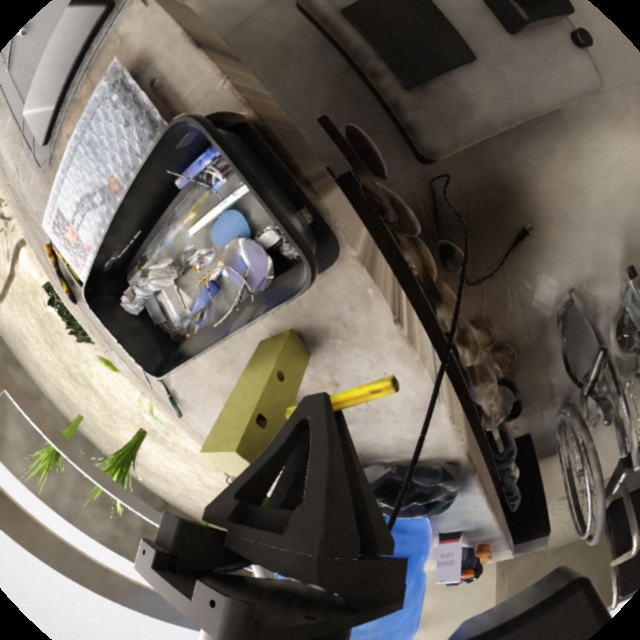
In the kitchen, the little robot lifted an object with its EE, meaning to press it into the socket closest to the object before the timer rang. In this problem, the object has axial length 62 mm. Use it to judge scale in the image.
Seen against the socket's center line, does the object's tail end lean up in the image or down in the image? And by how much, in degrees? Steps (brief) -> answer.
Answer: Leading end at (289, 415)
50 mm back along its center line: (373, 390)
If it were straight, that would be at (375, 397)
The difference has a component of 6.8 px up in the image
At about 2.19 px/mm, that's 6.8 / 2.19 = 3.1 mm
Its tail end leans asin(3.1 / 50) = 4° that way, so its leading end points down in the image
So: up, 4°

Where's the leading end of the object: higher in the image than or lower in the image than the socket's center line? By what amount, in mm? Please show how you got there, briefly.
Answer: Leading end at (289, 415), socket at (261, 421)
Gap along the axis ≈ 20.8 mm
Pushed straight in, it lands at (261, 420)
Its miss has a component of 0.8 px up in the image
Scale that way ≈ 1.71 px/mm
Offset = 0.8 / 1.71 = 0.5 mm
So: higher, 0.5 mm

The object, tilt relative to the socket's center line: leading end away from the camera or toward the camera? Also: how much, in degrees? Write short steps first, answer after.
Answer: If it were straight, the object would be seen about 52° from end-on
It's seen about 51° from end-on
Its tail end leans 52 - 51 = 1° toward the camera, so its leading end points away from the camera
So: away, 1°
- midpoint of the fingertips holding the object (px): (322, 398)
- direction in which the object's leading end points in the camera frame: [-0.81, 0.39, 0.44]
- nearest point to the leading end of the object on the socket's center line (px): (289, 416)
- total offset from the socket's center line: 0.5 mm
